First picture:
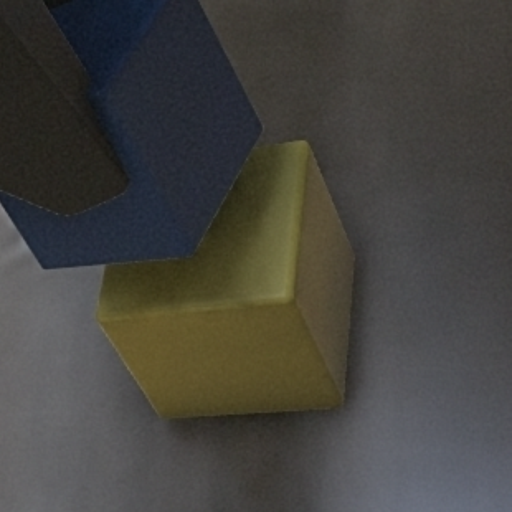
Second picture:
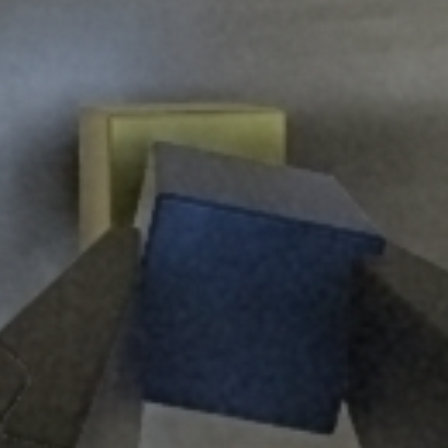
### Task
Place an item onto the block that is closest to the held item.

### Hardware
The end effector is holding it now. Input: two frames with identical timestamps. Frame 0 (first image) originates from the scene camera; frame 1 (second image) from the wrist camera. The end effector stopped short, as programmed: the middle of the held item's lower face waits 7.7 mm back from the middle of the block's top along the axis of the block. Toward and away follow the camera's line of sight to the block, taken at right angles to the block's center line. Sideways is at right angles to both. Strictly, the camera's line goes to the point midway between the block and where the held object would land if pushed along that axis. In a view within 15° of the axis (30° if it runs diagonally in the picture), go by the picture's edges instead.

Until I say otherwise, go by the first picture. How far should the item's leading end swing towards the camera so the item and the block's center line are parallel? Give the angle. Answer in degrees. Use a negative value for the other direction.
-15
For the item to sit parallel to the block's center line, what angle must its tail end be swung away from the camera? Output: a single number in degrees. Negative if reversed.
-15
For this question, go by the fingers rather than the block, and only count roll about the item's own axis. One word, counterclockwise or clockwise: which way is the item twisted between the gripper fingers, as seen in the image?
clockwise
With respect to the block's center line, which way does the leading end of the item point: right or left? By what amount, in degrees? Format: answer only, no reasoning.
Right, 1°
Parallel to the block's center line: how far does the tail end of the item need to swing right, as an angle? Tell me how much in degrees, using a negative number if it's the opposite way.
1
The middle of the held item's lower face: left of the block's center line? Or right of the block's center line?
Left
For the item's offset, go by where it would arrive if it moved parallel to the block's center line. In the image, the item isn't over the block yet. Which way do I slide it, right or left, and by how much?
Right, 3.8 mm
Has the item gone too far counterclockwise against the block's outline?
No
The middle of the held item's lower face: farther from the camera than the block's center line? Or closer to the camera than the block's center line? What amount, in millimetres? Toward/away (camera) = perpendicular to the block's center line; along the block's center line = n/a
Farther, 0.9 mm
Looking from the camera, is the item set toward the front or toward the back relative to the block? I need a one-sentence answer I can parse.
It is set toward the back.
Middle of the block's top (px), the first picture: (200, 227)
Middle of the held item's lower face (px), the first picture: (153, 201)
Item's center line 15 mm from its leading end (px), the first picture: (102, 113)
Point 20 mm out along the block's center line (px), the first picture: (150, 131)
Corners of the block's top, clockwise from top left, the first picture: (119, 164), (309, 135), (292, 299), (91, 319)
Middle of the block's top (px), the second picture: (201, 203)
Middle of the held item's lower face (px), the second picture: (224, 239)
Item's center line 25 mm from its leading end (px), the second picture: (247, 316)
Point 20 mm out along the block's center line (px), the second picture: (249, 228)
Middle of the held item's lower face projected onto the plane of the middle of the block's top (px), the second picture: (207, 229)
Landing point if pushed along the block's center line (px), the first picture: (172, 236)
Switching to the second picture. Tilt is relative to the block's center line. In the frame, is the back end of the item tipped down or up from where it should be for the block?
down
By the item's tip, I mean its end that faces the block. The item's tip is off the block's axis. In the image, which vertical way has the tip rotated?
Up
